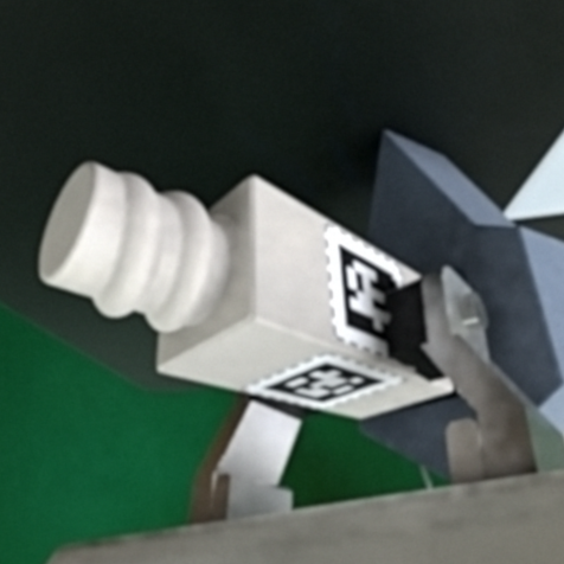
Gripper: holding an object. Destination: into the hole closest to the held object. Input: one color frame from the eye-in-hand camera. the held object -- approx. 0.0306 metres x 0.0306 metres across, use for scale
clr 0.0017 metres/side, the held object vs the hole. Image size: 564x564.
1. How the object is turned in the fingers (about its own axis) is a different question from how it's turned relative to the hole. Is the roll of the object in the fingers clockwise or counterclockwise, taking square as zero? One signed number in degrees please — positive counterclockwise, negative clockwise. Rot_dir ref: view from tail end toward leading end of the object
0
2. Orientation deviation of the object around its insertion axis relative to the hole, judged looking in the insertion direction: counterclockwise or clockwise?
counterclockwise
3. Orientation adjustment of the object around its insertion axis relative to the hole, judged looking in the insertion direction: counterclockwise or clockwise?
clockwise
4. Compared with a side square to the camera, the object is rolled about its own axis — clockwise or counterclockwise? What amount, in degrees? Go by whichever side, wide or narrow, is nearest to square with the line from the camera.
counterclockwise, 36°
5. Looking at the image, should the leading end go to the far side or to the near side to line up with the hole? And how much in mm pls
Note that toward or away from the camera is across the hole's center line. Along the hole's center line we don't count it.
near side, 1 mm
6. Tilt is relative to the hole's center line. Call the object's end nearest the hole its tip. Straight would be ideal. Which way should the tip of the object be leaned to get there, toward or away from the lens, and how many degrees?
Toward the lens, 5°
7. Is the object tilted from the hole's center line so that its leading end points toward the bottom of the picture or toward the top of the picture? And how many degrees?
down, 12°
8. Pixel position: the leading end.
[396, 352]
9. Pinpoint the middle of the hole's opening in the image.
[428, 342]
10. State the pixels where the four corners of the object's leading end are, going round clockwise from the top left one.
[350, 322], [435, 283], [455, 390], [360, 419]
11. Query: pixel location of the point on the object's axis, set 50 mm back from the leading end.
[253, 295]
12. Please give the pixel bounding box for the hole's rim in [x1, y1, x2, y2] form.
[376, 265, 493, 412]
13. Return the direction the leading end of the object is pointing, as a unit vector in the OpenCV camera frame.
[0.69, 0.26, 0.67]
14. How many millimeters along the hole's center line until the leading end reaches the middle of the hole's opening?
12 mm
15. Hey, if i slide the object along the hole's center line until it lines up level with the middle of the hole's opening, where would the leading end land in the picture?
[425, 354]
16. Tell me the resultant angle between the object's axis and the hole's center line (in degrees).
13°
